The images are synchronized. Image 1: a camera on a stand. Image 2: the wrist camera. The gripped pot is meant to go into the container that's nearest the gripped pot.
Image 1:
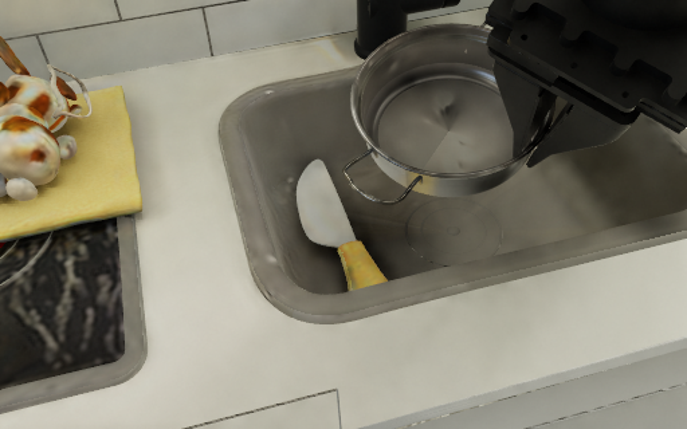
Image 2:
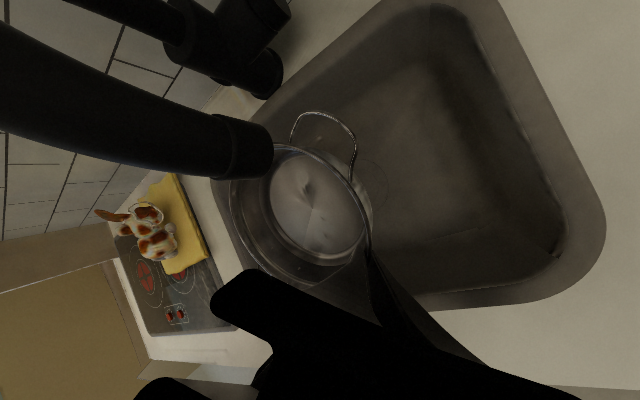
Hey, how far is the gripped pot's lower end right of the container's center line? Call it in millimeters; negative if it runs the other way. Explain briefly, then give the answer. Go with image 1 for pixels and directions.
Leading end at (448, 132), container at (457, 141)
Gap along the axis ≈ 9.0 mm
Pushed straight in, it lands at (447, 146)
Its miss has a component of 9.3 px left
Scale that way ≈ 1.89 px/mm
Offset = 9.3 / 1.89 = 4.9 mm
Final answer: -4.9
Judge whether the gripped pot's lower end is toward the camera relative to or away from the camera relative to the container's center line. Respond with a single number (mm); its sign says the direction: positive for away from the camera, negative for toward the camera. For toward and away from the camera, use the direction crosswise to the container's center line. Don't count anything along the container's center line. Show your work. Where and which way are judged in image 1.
Image 1: leading end at (448, 132), container at (457, 141)
Image 2: leading end at (313, 208), container at (324, 200)
Let g be the gap along the axis, d the offset away from image 1's camera, and s the offset to the right in image 1
s ≈ -4.9 mm
In image 1 it looks 4.0 mm out along the axis: 0.78 g + 0.63 d + 0.01 s = 4.0
In image 2 it looks 2.7 mm across the axis (down is positive): -0.94 d + 0.35 s = 2.7
Solving: g = 9.0 mm, d = -4.7 mm
Final answer: -4.7
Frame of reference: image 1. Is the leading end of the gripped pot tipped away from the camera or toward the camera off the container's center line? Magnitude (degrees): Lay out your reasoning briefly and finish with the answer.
If it were straight, the gripped pot would be seen about 52° from end-on
It's seen about 39° from end-on
Its tail end leans 52 - 39 = 13° toward the camera, so its leading end points away from the camera
Final answer: Away, 13°
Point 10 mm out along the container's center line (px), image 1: (458, 126)
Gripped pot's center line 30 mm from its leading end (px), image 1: (451, 93)
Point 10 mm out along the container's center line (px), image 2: (318, 202)
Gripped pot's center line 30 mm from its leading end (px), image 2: (288, 228)
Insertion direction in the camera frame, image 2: [0.48, -0.16, 0.86]
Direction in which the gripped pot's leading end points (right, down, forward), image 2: [0.46, -0.37, 0.80]
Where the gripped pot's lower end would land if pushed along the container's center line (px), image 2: (319, 205)
